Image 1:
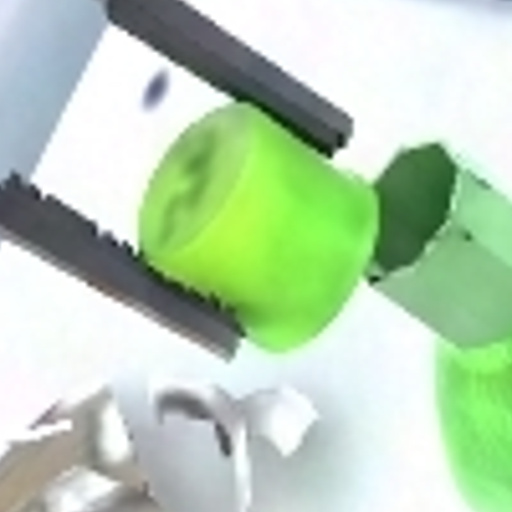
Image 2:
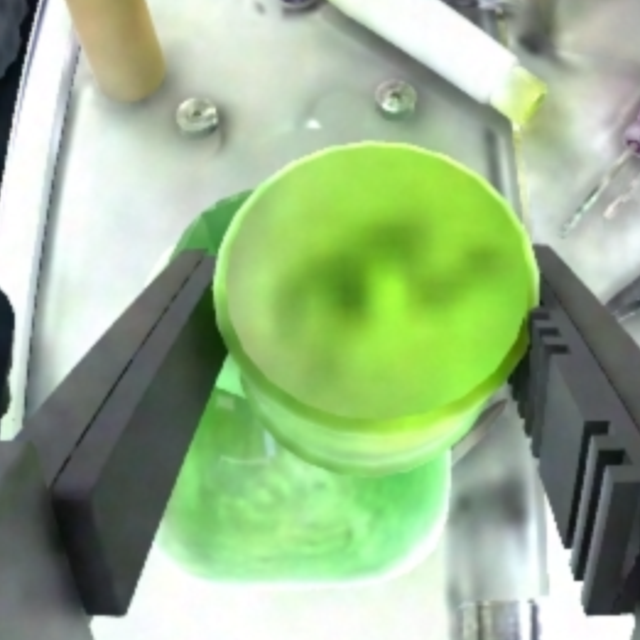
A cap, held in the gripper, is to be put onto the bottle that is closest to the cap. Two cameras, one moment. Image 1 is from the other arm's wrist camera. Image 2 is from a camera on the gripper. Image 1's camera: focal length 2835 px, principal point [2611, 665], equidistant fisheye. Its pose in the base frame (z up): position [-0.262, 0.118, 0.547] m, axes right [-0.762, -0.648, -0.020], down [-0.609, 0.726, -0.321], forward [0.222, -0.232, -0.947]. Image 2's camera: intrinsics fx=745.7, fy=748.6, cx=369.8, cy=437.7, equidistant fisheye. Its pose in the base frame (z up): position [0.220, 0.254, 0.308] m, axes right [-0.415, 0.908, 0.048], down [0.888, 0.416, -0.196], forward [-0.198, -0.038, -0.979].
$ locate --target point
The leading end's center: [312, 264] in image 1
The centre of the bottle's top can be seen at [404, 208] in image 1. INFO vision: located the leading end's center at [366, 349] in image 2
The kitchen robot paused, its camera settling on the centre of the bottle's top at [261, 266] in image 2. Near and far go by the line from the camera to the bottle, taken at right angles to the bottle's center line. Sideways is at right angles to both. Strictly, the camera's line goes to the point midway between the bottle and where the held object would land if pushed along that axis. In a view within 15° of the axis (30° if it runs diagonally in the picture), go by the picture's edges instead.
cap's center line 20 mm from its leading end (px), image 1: [246, 209]
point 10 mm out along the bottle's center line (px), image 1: [372, 183]
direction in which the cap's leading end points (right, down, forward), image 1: [0.03, 0.39, 0.92]
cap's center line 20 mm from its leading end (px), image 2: [362, 300]
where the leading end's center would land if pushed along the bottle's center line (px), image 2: [365, 357]
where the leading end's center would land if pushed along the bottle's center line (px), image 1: [324, 273]
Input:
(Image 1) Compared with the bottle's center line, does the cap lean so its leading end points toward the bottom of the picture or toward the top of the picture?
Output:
down
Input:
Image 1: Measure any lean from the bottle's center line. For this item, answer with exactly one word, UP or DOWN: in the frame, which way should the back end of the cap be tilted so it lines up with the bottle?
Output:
DOWN
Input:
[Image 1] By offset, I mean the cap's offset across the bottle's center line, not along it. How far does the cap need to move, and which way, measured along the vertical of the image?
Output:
18.4 mm toward the top
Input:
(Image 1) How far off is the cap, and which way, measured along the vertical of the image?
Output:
18.4 mm toward the bottom
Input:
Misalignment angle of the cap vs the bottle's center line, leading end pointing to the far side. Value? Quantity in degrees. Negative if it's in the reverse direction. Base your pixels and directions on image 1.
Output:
-2
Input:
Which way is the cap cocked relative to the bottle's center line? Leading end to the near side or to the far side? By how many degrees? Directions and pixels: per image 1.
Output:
2° to the near side
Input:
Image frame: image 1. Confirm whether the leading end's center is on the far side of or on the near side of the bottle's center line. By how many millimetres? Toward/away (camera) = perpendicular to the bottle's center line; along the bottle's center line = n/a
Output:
11.5 mm to the far side
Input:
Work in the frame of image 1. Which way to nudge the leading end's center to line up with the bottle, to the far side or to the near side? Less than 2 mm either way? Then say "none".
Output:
near side
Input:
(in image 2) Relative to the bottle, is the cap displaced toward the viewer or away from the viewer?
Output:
Toward the viewer
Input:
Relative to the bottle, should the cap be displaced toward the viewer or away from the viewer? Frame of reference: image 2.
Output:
Away from the viewer
